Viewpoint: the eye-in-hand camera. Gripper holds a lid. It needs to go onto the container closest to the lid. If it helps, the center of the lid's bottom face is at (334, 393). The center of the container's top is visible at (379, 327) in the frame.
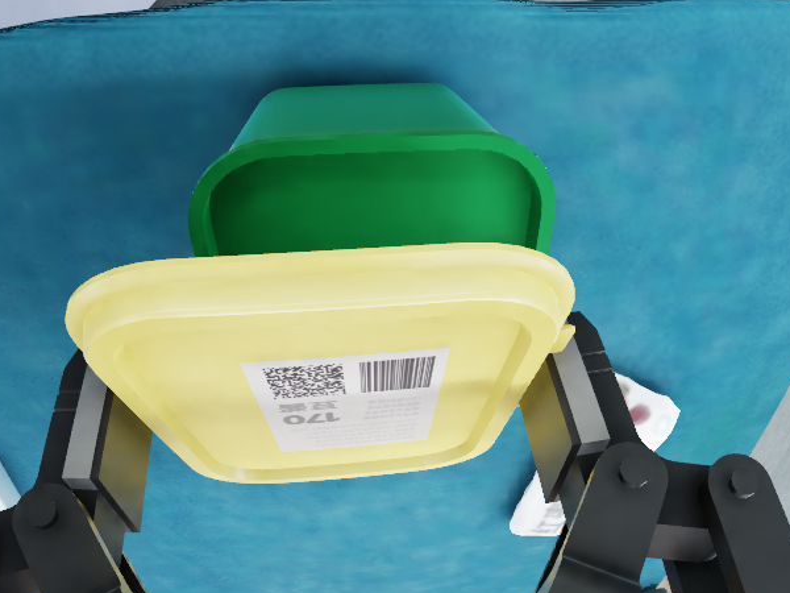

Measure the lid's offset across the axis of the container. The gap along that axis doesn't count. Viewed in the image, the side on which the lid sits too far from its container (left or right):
Left

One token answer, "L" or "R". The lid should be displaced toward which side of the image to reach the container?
R

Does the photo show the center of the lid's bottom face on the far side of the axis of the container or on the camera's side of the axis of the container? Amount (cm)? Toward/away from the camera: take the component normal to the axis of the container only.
camera's side, 0.66 cm

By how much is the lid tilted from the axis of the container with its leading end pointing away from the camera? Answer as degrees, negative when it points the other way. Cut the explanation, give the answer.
-19.8
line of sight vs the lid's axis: 69.0°
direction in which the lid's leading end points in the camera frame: [-0.08, -0.81, 0.58]
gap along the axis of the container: 2.37 cm
